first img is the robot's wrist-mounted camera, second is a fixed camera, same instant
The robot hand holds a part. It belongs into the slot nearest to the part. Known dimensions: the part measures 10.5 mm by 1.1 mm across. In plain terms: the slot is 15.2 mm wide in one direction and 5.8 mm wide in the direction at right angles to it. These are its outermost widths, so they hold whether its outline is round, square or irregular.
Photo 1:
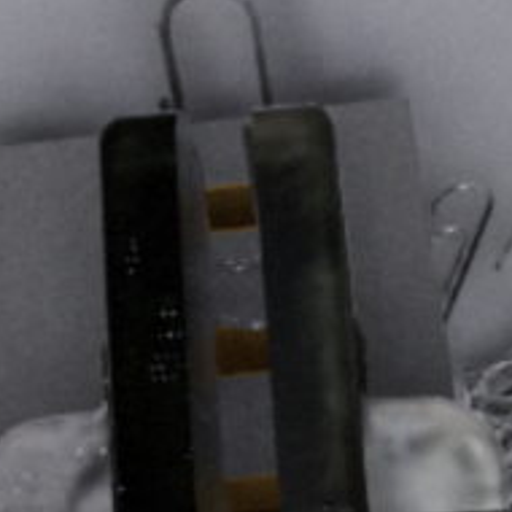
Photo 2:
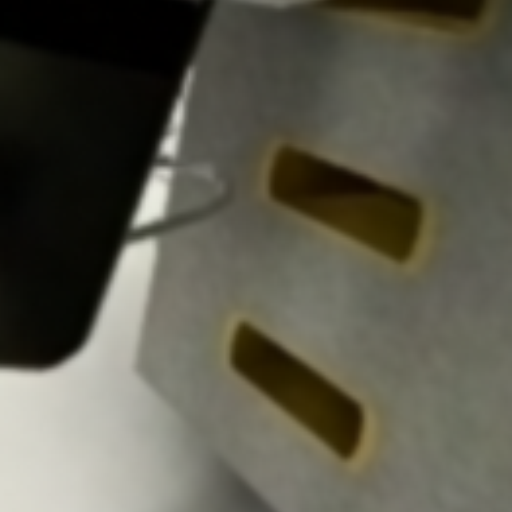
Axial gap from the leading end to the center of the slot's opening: 12.9 mm
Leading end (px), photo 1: [258, 328]
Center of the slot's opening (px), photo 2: [337, 198]
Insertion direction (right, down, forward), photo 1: [0.08, 0.59, 0.80]
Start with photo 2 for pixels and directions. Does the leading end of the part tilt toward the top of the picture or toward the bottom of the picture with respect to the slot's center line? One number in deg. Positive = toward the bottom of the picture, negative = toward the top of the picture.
-14
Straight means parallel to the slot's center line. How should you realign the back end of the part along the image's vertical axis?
Tilt it up
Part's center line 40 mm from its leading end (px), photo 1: [209, 60]
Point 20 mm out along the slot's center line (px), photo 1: [243, 282]
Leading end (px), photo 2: [220, 171]
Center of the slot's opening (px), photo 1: [263, 347]
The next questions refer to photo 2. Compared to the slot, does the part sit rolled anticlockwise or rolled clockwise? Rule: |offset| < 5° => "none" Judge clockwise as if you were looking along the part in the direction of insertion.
none
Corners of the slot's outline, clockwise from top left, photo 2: [278, 140], [428, 201], [409, 268], [265, 195]
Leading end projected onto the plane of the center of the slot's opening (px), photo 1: [271, 367]
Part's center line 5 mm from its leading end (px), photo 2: [168, 187]
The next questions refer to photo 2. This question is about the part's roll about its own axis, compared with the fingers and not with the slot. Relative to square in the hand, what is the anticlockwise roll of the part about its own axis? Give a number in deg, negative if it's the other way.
1
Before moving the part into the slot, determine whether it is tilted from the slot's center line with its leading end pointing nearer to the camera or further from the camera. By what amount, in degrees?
Nearer, 7°
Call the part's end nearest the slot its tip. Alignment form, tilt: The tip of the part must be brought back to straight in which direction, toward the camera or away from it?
The tip must be brought back 7° away from the camera.
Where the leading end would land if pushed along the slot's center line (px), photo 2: [338, 167]
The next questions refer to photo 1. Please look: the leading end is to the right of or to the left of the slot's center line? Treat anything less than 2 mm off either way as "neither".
neither
